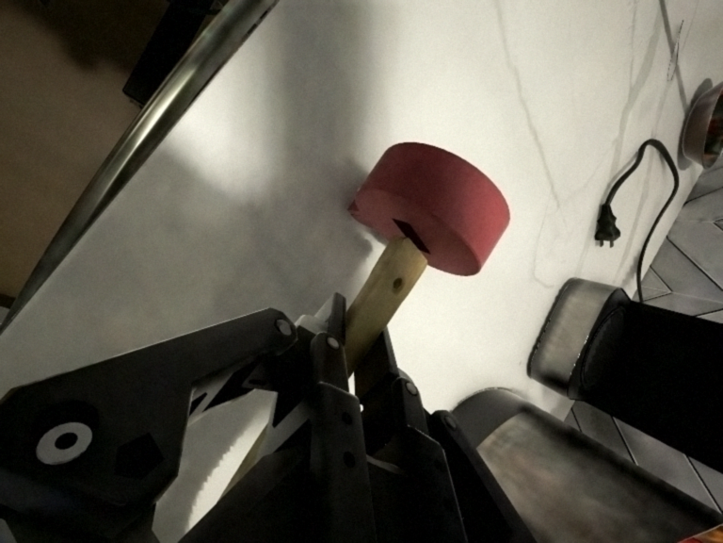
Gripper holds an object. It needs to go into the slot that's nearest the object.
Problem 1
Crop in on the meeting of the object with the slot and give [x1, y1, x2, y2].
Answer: [320, 150, 530, 360]
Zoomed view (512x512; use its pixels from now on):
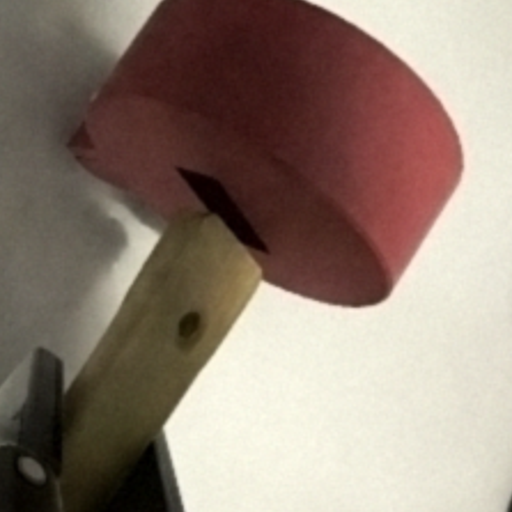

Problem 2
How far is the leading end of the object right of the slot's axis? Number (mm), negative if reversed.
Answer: 3.1

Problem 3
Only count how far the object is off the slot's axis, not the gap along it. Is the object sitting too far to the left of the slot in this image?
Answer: No

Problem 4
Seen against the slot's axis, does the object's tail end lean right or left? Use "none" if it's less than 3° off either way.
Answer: none

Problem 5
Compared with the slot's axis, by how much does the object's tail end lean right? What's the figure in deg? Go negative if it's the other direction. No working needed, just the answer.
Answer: 1.1

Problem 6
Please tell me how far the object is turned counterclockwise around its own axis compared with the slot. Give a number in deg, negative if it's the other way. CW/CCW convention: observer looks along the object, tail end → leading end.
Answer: 3.8

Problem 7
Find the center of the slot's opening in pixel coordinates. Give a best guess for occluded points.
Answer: [225, 212]

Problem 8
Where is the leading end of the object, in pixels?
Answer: [227, 237]

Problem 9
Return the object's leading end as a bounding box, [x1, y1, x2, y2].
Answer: [184, 200, 267, 271]

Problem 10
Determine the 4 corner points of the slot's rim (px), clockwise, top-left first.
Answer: [173, 165], [217, 178], [272, 255], [232, 240]

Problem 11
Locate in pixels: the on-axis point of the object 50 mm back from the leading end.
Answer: [90, 455]

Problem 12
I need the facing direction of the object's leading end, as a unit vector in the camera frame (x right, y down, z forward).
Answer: [0.54, -0.83, 0.11]

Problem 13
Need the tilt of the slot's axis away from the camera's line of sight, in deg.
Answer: 72.5°

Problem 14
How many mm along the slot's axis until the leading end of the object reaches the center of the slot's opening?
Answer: 4.6 mm

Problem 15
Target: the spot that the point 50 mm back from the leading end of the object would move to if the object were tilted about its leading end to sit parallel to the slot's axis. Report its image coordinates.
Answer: [86, 451]

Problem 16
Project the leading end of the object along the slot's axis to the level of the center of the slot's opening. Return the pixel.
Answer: [240, 218]

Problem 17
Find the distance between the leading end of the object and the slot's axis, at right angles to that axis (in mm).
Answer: 3.6 mm
